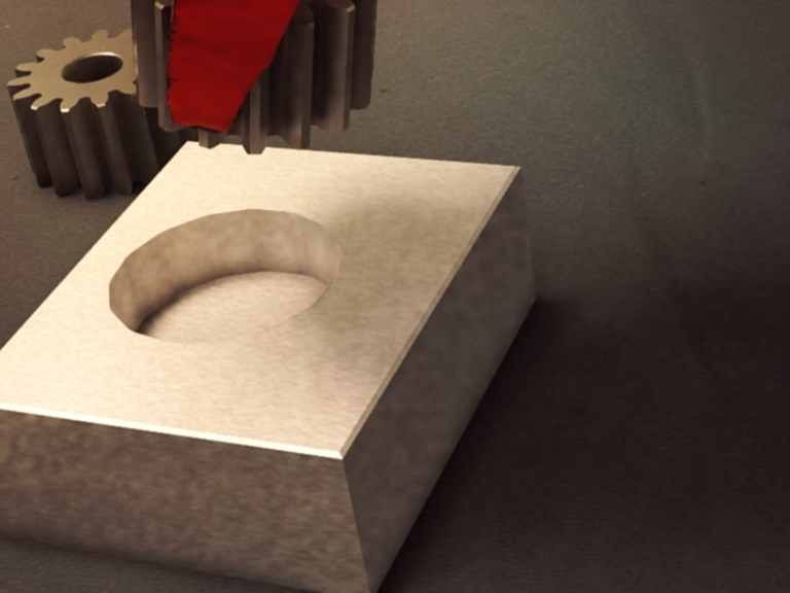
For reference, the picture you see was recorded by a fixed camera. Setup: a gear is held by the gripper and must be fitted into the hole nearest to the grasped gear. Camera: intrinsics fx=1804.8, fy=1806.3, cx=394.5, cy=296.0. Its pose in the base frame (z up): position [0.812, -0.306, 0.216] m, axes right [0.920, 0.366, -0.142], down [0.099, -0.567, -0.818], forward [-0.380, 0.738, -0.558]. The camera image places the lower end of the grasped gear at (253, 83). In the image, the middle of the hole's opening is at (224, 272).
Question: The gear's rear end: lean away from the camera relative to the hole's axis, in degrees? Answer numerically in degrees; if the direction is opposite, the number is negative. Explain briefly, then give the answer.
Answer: If it were straight, the gear would be seen about 64° from end-on
It's seen about 54° from end-on
Its rear end leans 64 - 54 = 10° toward the camera, so its lower end points away from the camera
Final answer: -10

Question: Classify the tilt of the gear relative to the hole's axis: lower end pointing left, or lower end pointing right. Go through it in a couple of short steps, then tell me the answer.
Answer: Lower end at (253, 83)
10 mm back along its center line: (254, 35)
If it were straight, that would be at (243, 32)
The difference has a component of 9.9 px right
At about 5.74 px/mm, that's 9.9 / 5.74 = 1.7 mm
Its rear end leans asin(1.7 / 10) = 10° that way, so its lower end points left
Final answer: left

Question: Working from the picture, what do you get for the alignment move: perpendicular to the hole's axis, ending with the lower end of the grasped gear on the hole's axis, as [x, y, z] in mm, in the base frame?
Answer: [-12.2, -4.7, 0.0]

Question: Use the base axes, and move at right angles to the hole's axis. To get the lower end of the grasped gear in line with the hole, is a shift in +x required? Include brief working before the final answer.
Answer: Move right ≈ -12.9 mm, along [0.85, 0.53, 0.00]
Move away from the camera ≈ 2.5 mm, along [-0.53, 0.85, 0.00]
x: -12.9 × 0.85 + 2.5 × -0.53 = -12.3 mm
Final answer: no

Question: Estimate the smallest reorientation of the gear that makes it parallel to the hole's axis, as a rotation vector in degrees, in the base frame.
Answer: [-3, -14, 0]

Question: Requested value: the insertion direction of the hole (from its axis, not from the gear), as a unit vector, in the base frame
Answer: [0.00, 0.00, -1.00]

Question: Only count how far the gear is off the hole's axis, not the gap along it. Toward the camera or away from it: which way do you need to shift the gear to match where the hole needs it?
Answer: Away

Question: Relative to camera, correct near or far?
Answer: Far

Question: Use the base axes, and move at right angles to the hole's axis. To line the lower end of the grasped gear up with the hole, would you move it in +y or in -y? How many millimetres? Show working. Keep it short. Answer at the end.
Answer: Move right ≈ -12.9 mm, along [0.85, 0.53, 0.00]
Move away from the camera ≈ 2.5 mm, along [-0.53, 0.85, 0.00]
y: -12.9 × 0.53 + 2.5 × 0.85 = -4.7 mm
Final answer: -y, 4.7 mm

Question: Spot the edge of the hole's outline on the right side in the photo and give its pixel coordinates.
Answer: (340, 247)

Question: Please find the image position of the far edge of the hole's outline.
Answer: (213, 213)

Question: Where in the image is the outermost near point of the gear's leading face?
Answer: (268, 156)

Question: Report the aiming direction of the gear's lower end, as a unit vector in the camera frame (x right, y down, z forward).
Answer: [-0.06, 0.74, 0.67]

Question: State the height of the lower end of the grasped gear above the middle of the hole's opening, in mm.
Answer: 39.1 mm

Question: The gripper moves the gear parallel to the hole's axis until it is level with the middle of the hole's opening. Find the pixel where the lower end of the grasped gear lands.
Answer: (292, 265)
